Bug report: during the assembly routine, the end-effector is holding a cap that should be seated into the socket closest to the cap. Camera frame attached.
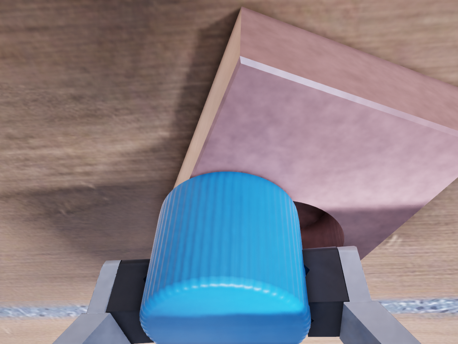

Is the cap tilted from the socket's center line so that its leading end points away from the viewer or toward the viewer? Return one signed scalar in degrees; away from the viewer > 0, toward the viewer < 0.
4.2
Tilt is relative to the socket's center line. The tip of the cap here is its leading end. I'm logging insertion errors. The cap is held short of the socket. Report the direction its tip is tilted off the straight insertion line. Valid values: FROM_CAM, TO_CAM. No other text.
FROM_CAM
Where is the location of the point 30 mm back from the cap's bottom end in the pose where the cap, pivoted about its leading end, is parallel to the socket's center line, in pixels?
[224, 320]
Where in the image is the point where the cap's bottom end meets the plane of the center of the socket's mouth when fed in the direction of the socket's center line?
[229, 217]
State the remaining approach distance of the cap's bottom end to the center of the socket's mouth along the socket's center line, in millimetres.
2 mm
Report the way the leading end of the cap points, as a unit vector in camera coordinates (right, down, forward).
[0.03, -0.67, 0.74]
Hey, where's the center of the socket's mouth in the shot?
[272, 244]
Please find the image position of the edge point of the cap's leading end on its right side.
[298, 222]
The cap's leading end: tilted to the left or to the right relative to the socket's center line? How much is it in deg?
left, 0.6°
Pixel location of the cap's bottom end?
[228, 222]
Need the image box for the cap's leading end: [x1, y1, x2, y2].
[160, 171, 298, 263]
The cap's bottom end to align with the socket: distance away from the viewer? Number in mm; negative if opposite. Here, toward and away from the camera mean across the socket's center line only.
15
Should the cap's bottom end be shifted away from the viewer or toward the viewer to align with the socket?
away
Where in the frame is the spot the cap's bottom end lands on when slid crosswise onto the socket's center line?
[272, 249]
